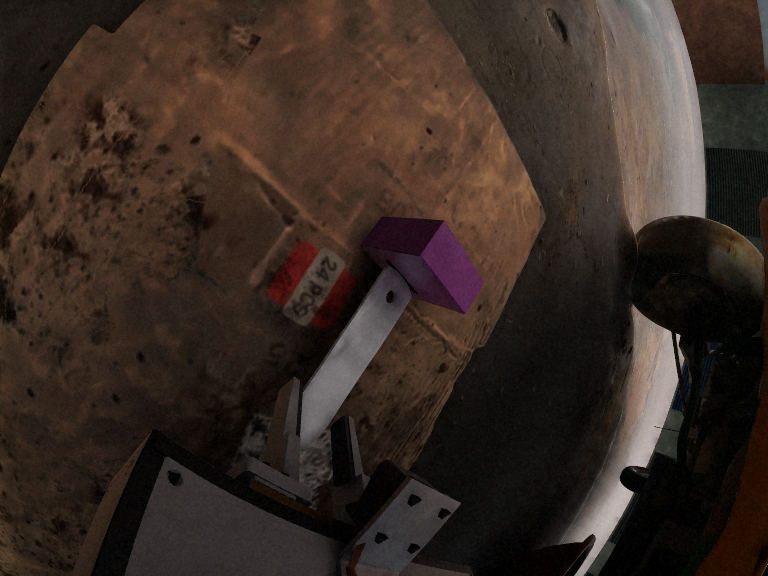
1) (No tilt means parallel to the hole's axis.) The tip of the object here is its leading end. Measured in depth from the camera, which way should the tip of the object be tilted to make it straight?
Toward the camera
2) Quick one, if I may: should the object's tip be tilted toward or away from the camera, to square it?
Toward
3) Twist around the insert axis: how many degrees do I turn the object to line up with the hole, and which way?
5°, counterclockwise
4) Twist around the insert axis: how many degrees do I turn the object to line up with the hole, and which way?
5°, counterclockwise
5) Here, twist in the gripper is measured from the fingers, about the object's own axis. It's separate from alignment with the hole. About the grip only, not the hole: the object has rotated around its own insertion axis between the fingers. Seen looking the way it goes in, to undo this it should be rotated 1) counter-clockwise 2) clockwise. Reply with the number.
1
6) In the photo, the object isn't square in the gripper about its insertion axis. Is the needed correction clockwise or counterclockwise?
Counterclockwise
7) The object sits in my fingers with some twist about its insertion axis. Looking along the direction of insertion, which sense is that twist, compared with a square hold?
Clockwise
